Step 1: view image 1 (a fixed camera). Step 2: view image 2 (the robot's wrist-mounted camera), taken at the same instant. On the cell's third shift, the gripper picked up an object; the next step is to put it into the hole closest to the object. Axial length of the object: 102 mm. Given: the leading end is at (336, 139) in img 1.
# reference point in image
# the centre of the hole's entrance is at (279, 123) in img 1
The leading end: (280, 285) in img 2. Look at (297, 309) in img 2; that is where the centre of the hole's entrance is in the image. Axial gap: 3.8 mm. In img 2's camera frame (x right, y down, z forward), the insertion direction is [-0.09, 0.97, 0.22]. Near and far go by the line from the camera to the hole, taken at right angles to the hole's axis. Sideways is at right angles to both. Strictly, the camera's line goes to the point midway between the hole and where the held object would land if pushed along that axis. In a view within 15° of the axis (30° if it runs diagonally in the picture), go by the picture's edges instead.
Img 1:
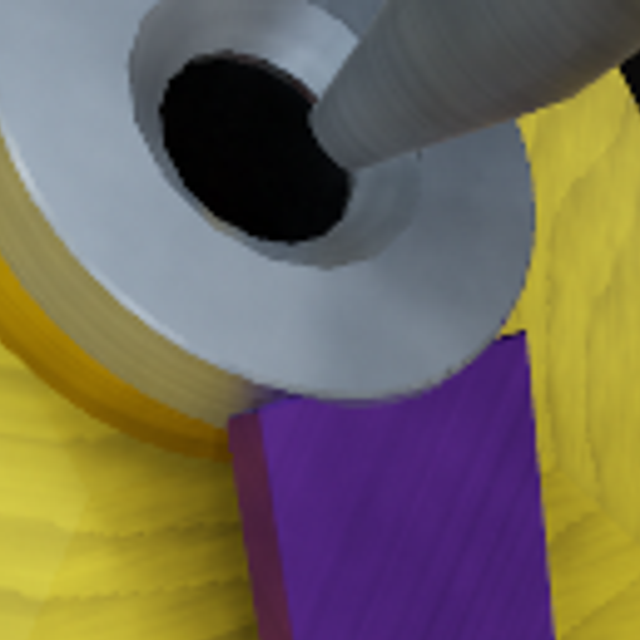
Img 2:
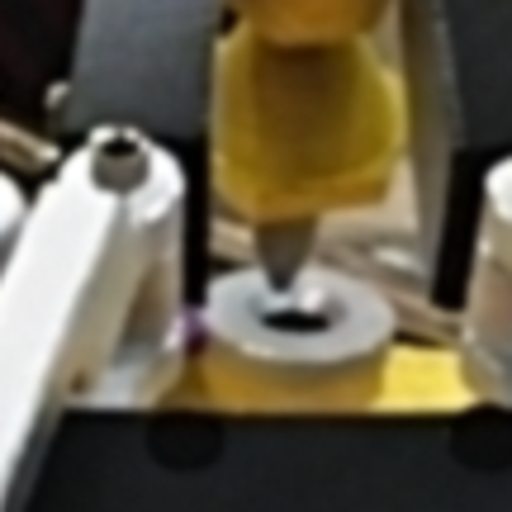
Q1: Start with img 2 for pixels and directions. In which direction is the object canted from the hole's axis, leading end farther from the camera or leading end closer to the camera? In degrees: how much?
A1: Farther, 24°
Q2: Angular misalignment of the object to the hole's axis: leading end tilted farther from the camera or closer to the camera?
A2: Farther
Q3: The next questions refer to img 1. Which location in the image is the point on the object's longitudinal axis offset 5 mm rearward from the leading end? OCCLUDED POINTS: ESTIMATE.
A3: (406, 85)
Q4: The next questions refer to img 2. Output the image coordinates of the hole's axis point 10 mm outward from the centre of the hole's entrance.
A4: (302, 251)
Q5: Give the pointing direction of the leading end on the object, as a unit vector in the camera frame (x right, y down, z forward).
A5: [-0.09, 0.79, 0.61]
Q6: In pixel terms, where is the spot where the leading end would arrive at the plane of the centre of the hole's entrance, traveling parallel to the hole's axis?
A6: (278, 307)
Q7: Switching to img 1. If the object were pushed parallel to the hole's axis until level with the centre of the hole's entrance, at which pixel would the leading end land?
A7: (305, 175)
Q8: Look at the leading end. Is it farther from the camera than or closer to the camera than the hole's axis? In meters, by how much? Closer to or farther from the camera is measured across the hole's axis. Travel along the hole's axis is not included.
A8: Closer, 0.001 m
